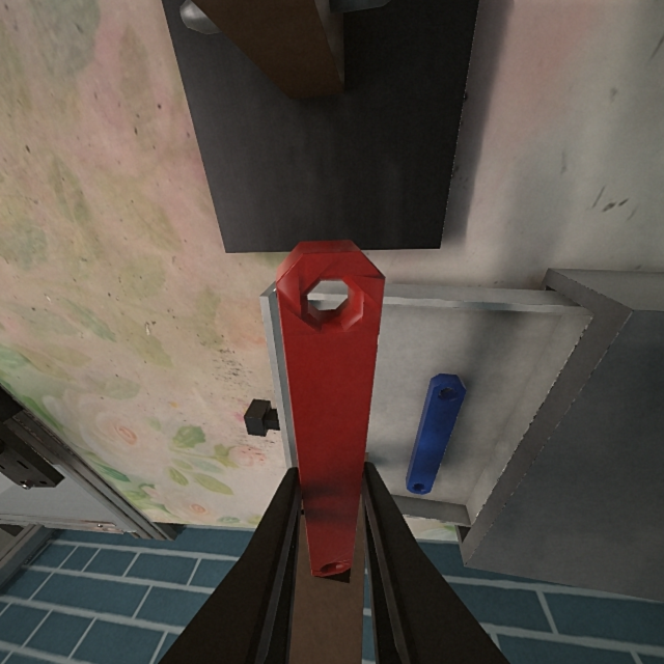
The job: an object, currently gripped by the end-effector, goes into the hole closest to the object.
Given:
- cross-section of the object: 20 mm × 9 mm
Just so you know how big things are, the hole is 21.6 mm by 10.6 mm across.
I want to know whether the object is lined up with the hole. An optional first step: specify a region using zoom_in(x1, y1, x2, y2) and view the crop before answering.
zoom_in(250, 460, 430, 640)
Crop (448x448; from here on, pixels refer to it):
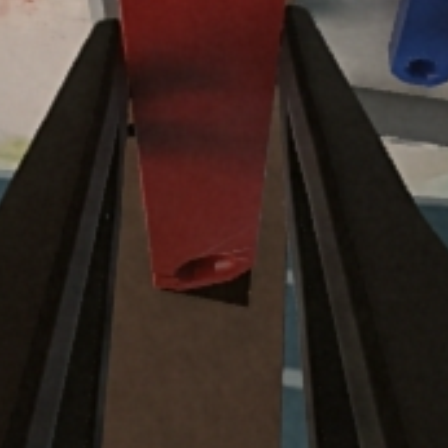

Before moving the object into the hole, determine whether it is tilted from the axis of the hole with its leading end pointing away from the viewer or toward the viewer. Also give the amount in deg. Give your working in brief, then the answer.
If it were straight, the object would be seen about 17° from end-on
It's seen about 16° from end-on
Its rear end leans 17 - 16 = 1° toward the viewer, so its leading end points away from the viewer
Answer: 1° away

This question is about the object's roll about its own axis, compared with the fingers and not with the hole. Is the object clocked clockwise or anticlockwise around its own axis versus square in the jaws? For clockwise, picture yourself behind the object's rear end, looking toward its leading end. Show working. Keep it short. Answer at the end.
Across its leading end, its midline runs from (170,263) to (232,250)
Square in the fingers, that would run from (170,257) to (233,256)
So it's rolled about 8° anticlockwise
Answer: anticlockwise

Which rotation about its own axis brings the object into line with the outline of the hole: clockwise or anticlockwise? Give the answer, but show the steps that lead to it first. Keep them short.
Across its leading end, its midline runs from (170,263) to (232,250)
Matched to the hole, that would run from (170,250) to (233,263)
So it's rolled about 18° anticlockwise
Answer: clockwise

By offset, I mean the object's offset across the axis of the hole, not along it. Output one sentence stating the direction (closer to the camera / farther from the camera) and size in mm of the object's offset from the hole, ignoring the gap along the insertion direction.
The object is 6.4 mm closer to the camera.

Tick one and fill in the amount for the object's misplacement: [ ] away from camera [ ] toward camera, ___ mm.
Toward camera, 6.4 mm

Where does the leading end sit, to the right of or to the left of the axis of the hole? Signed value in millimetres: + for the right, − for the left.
-0.7

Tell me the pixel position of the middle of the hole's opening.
(204,268)

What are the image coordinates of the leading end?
(201,256)

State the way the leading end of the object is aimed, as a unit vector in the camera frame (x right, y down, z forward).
[0.00, 0.85, 0.53]

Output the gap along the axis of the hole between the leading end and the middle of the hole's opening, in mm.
27.3

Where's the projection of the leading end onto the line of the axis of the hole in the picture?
(204,218)

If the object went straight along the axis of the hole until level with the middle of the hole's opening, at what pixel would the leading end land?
(202,305)

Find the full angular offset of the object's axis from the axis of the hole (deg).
2
